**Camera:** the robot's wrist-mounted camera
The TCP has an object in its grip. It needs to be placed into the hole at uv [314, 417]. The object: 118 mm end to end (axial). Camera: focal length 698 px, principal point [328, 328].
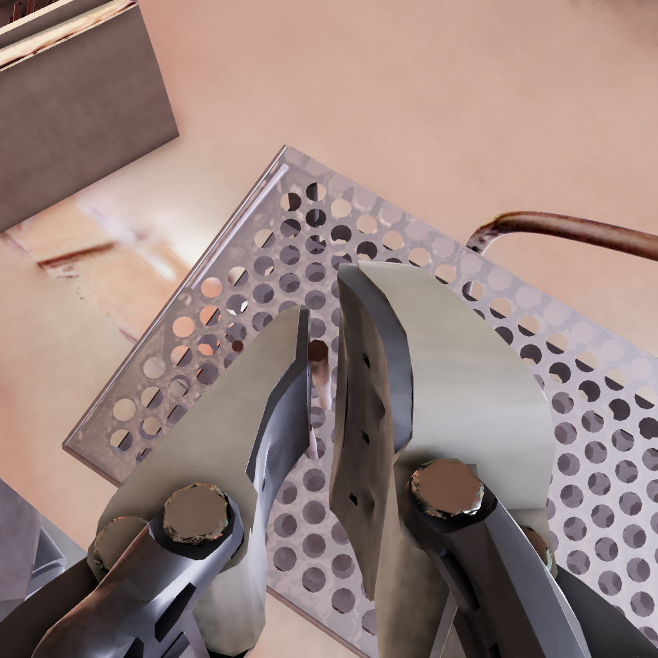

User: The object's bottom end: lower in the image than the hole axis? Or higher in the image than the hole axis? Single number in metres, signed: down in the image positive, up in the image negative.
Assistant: 0.000

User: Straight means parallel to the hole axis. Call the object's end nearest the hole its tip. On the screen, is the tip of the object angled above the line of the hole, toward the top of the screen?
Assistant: Yes

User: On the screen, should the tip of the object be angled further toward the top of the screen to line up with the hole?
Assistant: No
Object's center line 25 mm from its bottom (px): [325, 399]
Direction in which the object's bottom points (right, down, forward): [0.01, 0.18, 0.98]
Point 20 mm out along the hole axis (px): [313, 408]
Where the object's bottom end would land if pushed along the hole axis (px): [326, 416]
